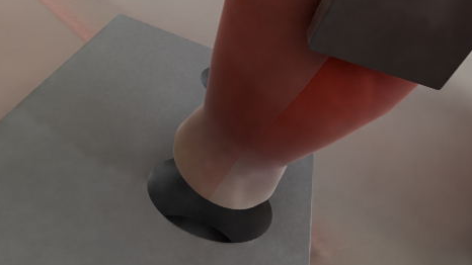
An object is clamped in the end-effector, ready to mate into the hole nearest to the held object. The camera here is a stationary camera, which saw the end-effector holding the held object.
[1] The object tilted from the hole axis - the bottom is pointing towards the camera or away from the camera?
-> away

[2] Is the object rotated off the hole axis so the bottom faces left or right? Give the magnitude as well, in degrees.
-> left, 12 deg

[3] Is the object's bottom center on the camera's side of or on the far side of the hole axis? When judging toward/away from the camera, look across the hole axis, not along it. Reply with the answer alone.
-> far side
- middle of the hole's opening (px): (211, 196)
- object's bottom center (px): (221, 166)
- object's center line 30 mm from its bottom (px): (287, 79)
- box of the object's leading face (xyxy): [171, 125, 268, 211]
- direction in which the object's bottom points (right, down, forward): [-0.50, 0.64, 0.58]
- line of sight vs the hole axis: 55 deg
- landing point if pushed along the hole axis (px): (212, 189)
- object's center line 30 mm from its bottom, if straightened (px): (263, 58)
